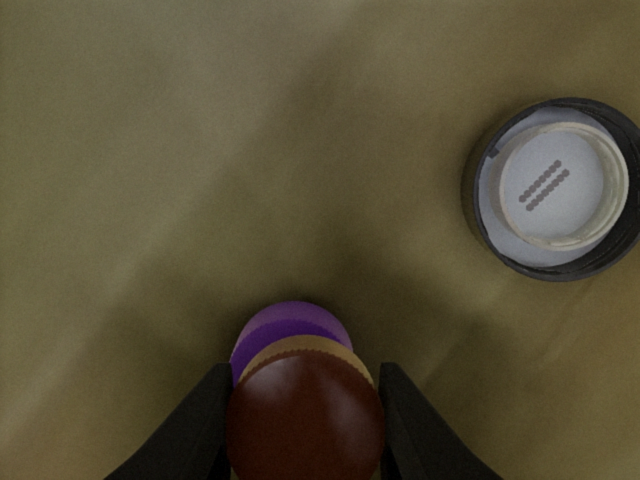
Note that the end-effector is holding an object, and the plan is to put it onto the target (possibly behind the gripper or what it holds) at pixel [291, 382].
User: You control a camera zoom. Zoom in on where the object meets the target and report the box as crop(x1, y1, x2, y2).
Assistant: crop(170, 220, 430, 480)
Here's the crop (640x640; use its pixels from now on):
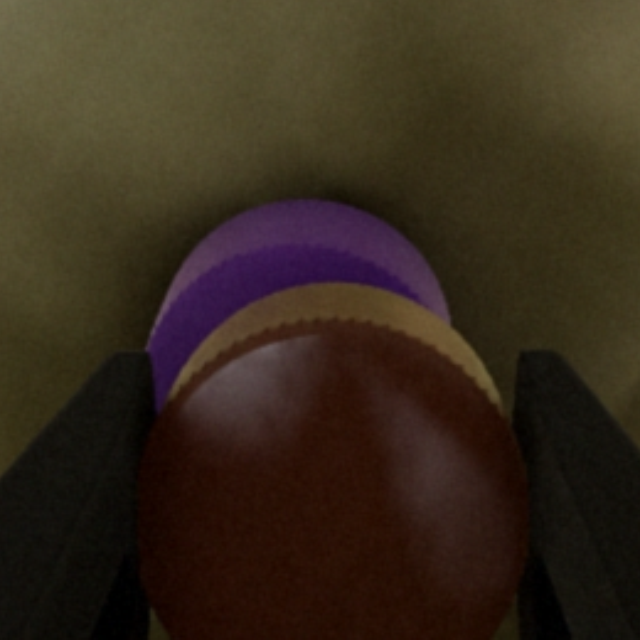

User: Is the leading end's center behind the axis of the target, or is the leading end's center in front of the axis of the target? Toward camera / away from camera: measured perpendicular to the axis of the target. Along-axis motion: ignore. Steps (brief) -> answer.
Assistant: Leading end at [334, 457], target at [298, 401]
Gap along the axis ≈ 18.8 mm
Pushed straight on, it lands at [339, 369]
Its miss has a component of 34.7 px toward the viewer
Scale that way ≈ 9.73 px/mm
Offset = 34.7 / 9.73 = 3.6 mm
Final answer: in front

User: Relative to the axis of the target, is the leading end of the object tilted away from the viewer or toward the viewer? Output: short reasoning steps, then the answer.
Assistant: If it were straight, the object would be seen about 26° from end-on
It's seen about 16° from end-on
Its tail end leans 26 - 16 = 10° toward the viewer, so its leading end points away from the viewer
Final answer: away

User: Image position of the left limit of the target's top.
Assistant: [137, 386]

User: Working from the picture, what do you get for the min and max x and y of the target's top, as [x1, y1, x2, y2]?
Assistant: [138, 247, 457, 548]

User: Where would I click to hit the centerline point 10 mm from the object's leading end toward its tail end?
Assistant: [332, 493]

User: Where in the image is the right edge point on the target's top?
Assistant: [458, 415]

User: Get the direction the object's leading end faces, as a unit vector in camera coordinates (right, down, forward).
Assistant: [-0.01, 0.01, 1.00]
